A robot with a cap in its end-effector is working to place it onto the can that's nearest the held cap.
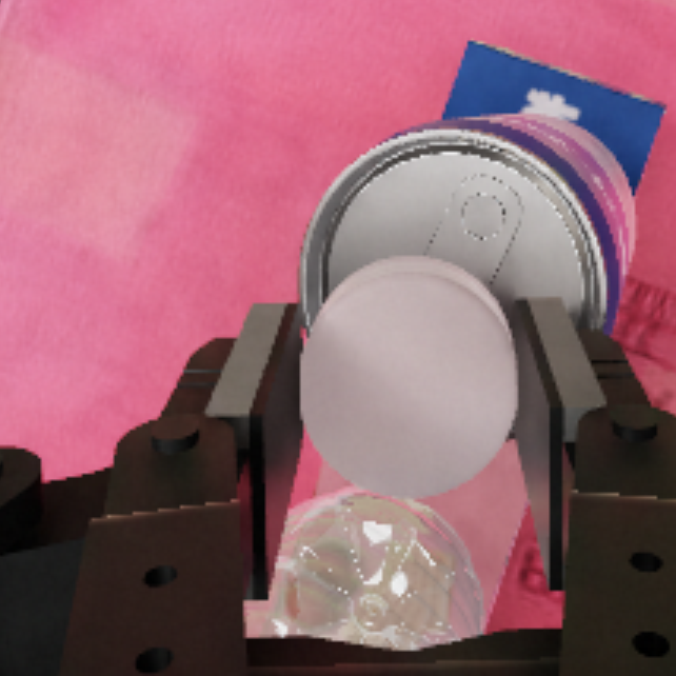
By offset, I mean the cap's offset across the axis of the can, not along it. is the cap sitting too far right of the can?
no
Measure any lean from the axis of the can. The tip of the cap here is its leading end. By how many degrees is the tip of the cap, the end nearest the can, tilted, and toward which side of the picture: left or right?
13° to the left
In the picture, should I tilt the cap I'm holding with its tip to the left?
No
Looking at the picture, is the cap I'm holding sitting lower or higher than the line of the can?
lower
